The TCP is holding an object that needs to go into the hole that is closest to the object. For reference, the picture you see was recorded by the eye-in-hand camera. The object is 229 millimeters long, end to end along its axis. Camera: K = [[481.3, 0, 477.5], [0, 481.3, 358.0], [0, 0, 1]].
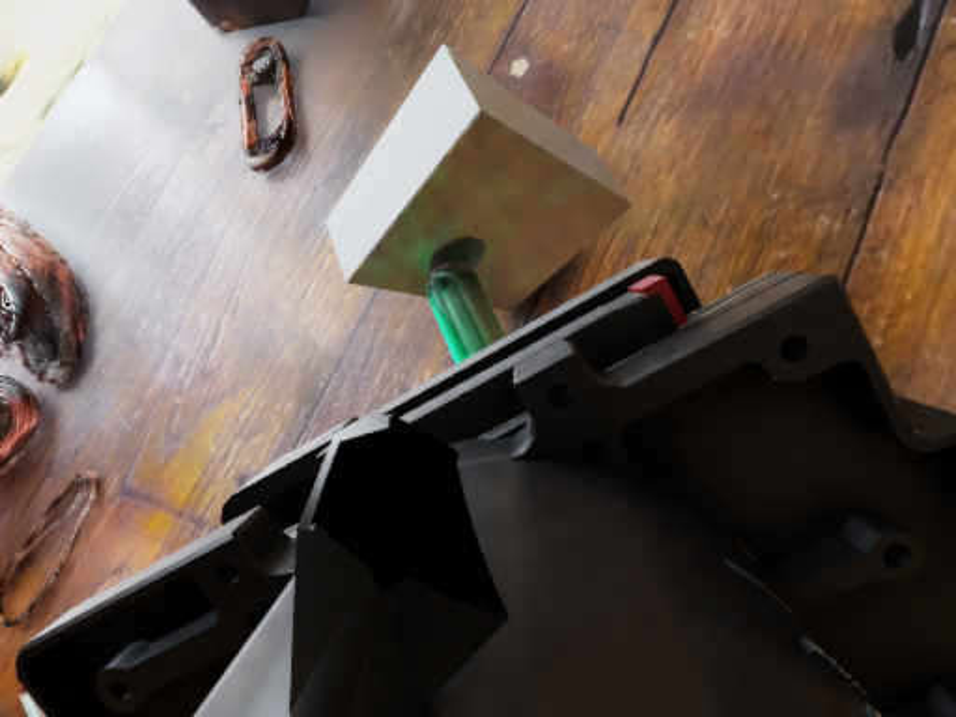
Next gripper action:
Shift the object 5.8 mm to the right and 2.0 mm further from the camera. Then slide it straight in.
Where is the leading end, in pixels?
(444, 270)
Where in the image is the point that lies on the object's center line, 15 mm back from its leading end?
(460, 305)
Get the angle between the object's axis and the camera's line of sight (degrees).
58
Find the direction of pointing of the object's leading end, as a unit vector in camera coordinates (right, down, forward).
[-0.38, -0.85, 0.36]
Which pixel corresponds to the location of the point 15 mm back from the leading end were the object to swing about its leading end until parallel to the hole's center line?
(460, 305)
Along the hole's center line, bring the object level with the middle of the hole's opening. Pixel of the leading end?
(441, 261)
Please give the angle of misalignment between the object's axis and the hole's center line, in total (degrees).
2
